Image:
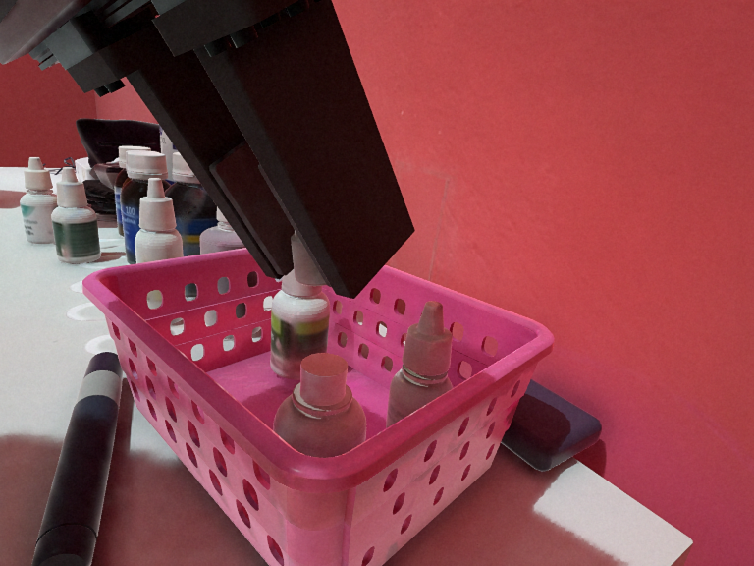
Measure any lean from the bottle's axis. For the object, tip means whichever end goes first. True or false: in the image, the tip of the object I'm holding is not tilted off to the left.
True

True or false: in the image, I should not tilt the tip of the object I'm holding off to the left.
False

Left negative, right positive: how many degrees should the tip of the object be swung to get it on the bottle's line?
-15°

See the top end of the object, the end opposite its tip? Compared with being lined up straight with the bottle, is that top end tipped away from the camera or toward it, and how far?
Toward the camera, 3 degrees.

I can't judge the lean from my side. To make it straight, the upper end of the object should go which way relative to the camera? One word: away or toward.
away
